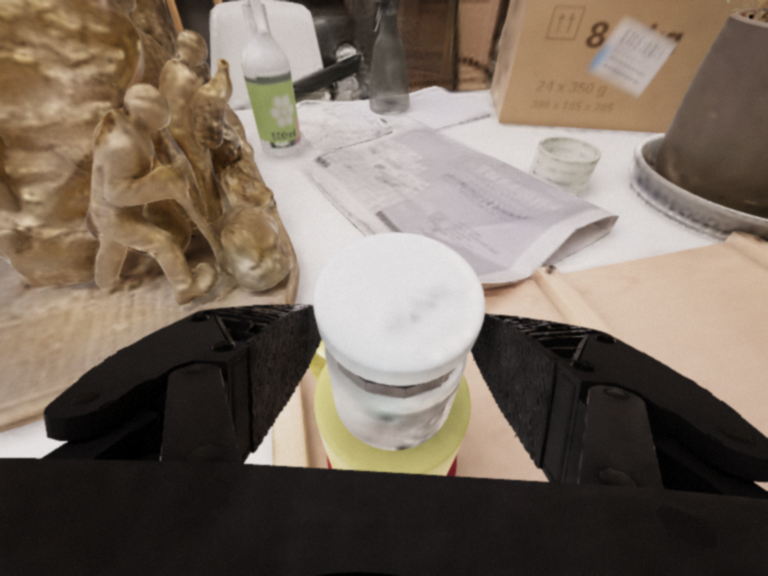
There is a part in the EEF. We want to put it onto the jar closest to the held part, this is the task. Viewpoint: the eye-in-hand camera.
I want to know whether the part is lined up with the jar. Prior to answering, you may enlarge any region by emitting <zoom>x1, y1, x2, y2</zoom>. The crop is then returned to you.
<zoom>250, 210, 500, 460</zoom>
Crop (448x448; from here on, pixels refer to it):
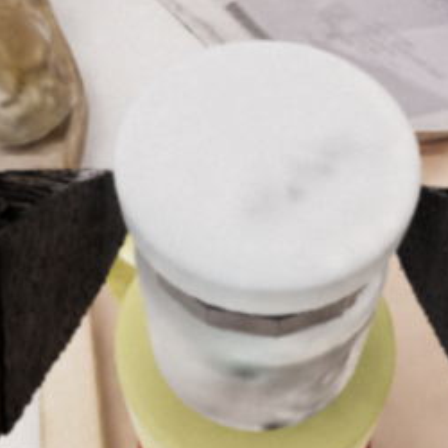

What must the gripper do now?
Swing the part's upper end 6° away from the camera, pivoting on its bottom. Shift the part 0.8 mm towards the camera. Then slide it straight on.

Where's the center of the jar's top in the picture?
(263, 207)

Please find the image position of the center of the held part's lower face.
(265, 175)

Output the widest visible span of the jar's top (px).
245 px

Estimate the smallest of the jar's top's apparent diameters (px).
196 px

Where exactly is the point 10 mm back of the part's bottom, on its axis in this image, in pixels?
(267, 146)

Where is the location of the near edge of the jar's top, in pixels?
(255, 320)

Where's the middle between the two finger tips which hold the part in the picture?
(261, 193)

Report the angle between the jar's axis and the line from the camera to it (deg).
37°

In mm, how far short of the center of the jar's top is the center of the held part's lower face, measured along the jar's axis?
9.7 mm

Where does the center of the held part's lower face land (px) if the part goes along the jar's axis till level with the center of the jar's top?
(263, 204)
